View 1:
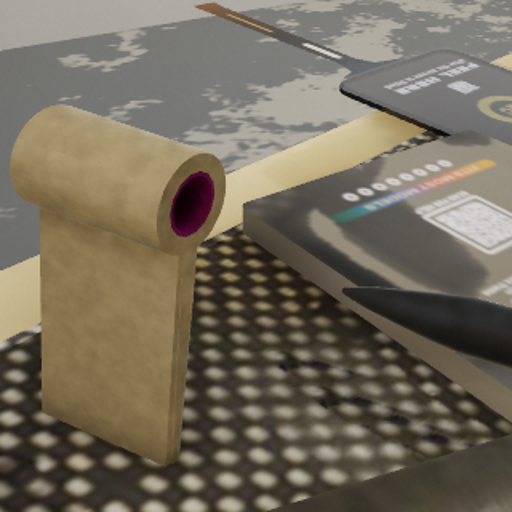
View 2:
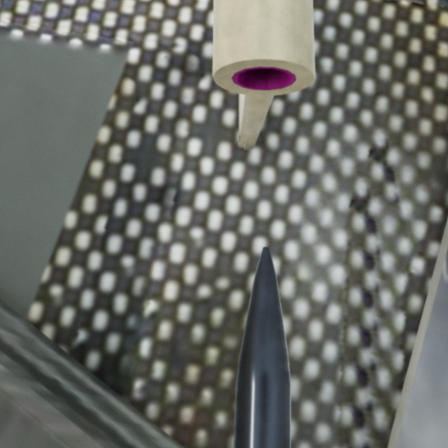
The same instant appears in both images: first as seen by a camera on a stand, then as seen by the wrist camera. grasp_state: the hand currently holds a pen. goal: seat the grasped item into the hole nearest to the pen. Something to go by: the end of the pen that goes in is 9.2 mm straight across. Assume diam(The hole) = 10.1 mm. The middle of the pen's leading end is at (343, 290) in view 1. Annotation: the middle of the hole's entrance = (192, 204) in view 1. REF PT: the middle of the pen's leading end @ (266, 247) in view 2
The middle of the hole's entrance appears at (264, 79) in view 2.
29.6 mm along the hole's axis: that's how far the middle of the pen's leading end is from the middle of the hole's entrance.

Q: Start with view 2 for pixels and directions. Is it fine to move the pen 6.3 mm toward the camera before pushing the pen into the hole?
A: No. Tilt the pen's rear end 6 degrees away from the camera, pivoting on its leading end. Then make that move, and push it straight in.
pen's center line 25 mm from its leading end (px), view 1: (482, 329)
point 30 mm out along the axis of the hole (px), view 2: (265, 247)
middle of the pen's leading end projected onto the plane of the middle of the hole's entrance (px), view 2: (264, 91)
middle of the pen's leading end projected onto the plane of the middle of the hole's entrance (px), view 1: (193, 236)
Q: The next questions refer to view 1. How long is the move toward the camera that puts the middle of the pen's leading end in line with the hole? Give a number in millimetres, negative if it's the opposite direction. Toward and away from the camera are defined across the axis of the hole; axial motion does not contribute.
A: 3.7
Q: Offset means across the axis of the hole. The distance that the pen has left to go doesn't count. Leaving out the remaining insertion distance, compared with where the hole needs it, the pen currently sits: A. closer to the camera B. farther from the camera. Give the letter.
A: B
